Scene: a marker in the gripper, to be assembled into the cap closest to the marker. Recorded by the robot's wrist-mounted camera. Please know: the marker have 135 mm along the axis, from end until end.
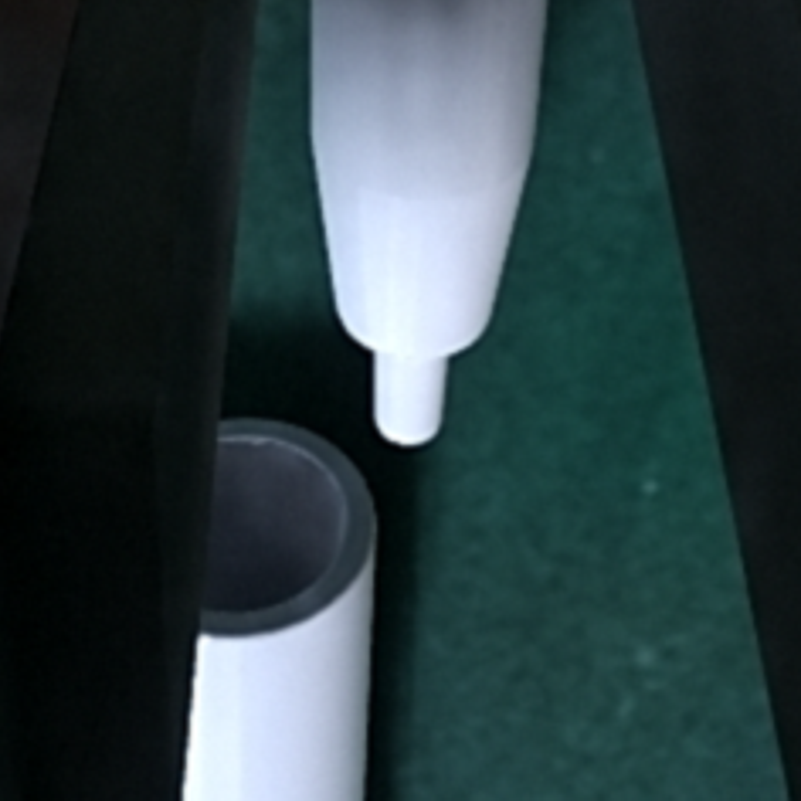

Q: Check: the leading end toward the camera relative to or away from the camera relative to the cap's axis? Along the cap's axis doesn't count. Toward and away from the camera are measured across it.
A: Toward
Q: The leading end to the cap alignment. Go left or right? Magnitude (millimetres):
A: Left, 8.5 mm
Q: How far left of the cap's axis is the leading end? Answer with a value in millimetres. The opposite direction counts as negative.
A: -8.5
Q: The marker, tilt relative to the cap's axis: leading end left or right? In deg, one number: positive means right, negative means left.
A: -1
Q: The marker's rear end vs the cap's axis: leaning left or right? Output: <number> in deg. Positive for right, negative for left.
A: 1
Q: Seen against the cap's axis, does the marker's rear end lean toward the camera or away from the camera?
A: Away
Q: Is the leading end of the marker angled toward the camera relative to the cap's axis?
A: Yes
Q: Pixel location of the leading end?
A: [407, 436]
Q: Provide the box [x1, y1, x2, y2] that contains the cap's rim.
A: [136, 439, 342, 609]
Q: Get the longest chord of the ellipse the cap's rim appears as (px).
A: 207 px
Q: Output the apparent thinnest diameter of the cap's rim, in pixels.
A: 169 px
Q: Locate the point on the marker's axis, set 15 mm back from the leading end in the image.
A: [420, 184]
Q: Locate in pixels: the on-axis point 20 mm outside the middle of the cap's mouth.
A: [236, 233]
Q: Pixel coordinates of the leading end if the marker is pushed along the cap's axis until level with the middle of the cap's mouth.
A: [400, 616]
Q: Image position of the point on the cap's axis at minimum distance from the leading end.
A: [237, 344]
